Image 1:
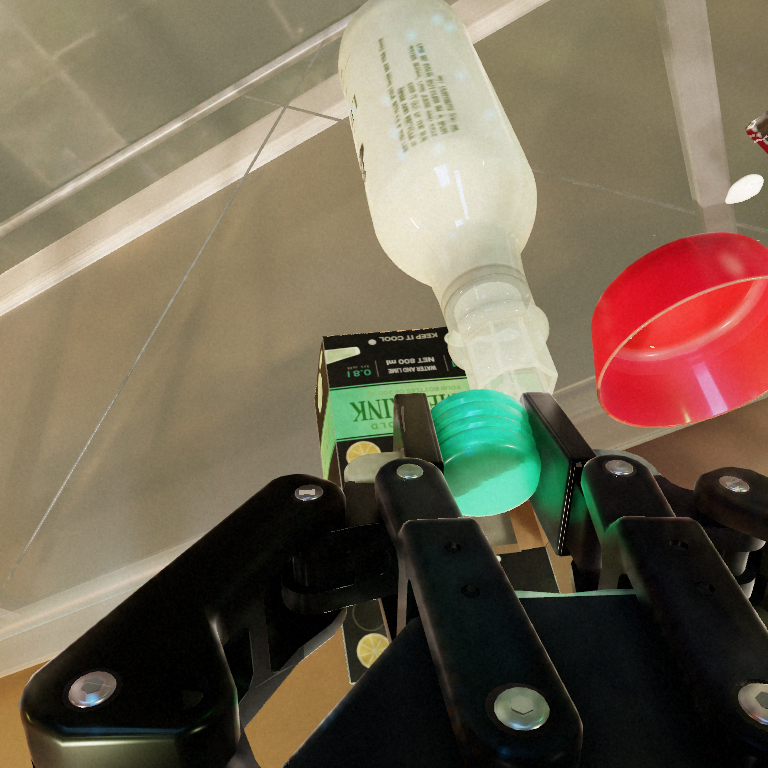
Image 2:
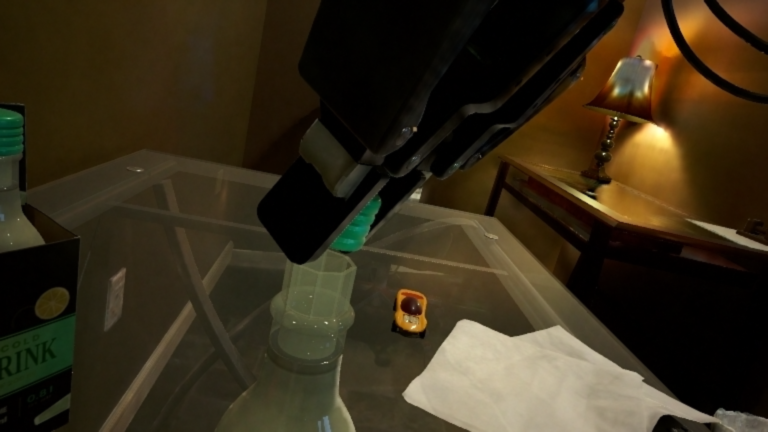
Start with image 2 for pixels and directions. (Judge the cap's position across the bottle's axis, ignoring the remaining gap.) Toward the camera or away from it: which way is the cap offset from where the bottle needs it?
Away
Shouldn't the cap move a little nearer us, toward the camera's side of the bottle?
Yes
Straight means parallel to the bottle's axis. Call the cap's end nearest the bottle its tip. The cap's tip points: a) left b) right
a
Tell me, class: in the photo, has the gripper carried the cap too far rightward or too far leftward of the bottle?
It has carried it too far leftward.
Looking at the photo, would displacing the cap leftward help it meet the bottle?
No
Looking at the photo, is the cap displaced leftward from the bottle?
Yes
